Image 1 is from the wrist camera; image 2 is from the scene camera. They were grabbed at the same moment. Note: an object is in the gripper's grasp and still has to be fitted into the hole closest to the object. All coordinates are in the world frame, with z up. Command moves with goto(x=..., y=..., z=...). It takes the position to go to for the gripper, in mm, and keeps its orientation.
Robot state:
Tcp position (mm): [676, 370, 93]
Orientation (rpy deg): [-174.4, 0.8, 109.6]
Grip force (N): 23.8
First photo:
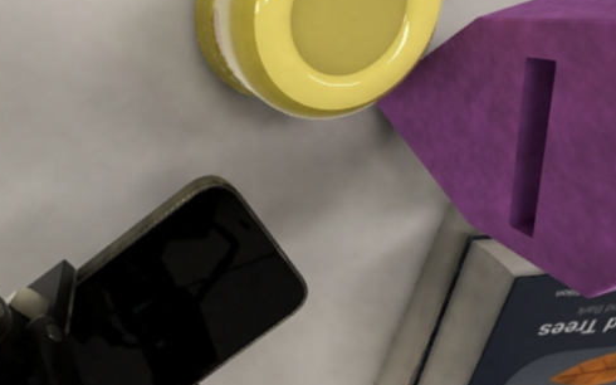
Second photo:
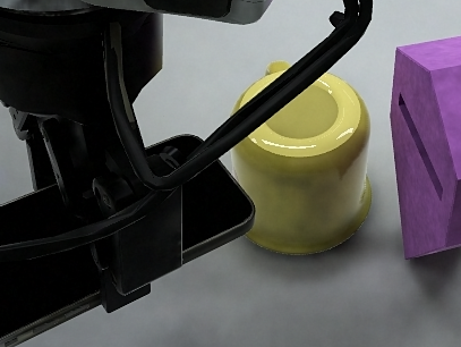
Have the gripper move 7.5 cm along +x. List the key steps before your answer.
Now at [676, 370, 93]
Move by [75, 0, 0]
x: 676 + 75 = 751
y: 370 + 0 = 370
z: 93 + 0 = 93
=> goto(x=751, y=370, z=93)
